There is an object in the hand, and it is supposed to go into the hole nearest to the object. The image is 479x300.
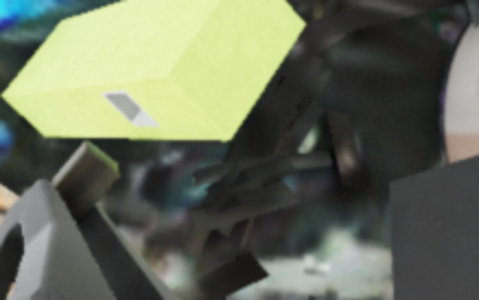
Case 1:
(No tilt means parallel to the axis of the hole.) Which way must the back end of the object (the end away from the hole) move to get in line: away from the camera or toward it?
Toward it

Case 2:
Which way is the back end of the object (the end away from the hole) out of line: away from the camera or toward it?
Away from the camera

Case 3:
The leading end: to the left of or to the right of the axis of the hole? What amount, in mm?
right, 1.8 mm

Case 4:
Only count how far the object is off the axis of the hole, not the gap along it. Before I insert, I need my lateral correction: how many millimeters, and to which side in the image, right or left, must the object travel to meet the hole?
1.8 mm, left

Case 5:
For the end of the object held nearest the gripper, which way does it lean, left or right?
left

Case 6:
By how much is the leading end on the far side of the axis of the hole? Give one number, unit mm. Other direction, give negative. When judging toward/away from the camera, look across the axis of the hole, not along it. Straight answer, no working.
-3.3

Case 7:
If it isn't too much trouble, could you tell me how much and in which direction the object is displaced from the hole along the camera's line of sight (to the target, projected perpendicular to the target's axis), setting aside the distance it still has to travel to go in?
3.3 mm toward the camera
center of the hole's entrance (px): (129, 108)
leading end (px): (103, 156)
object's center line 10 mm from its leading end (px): (78, 185)
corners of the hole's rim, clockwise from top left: (104, 95), (124, 93), (155, 123), (133, 123)
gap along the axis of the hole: 16.2 mm
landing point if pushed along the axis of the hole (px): (137, 109)
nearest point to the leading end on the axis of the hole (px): (95, 155)
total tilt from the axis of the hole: 27°
